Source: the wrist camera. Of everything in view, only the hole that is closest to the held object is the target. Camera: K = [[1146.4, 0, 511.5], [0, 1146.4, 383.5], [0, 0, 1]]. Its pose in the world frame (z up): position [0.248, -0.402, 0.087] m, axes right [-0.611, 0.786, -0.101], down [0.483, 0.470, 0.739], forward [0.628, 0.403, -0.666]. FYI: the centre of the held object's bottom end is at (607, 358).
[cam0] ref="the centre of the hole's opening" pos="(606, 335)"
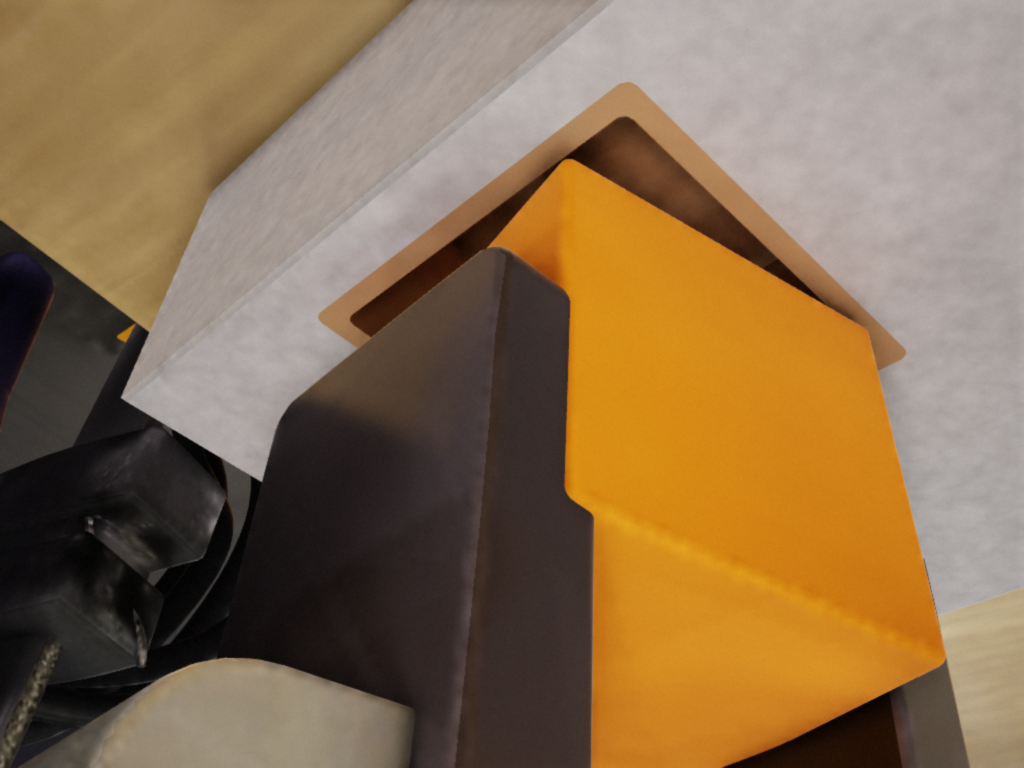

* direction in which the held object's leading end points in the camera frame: [0.04, -0.74, 0.67]
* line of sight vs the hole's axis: 45°
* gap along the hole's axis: 2.0 mm
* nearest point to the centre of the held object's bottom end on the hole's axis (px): (604, 355)
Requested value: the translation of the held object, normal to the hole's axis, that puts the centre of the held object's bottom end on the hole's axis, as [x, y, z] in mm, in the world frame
[-0.1, -0.3, 0.0]
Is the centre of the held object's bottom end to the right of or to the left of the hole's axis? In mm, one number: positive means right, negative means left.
0.2
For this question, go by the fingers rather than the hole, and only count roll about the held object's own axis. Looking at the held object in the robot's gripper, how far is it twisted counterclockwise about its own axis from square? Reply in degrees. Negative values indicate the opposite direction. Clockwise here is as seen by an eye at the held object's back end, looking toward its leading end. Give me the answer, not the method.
9
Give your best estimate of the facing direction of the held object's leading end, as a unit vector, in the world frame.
[0.04, -0.05, -1.00]
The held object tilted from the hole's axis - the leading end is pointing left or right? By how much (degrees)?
left, 4°
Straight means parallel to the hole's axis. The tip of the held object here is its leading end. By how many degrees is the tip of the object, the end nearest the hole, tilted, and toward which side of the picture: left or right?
4° to the left
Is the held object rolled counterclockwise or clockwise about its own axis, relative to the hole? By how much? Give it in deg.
counterclockwise, 11°
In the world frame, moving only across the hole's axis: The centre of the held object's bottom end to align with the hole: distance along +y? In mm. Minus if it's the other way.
-0.3
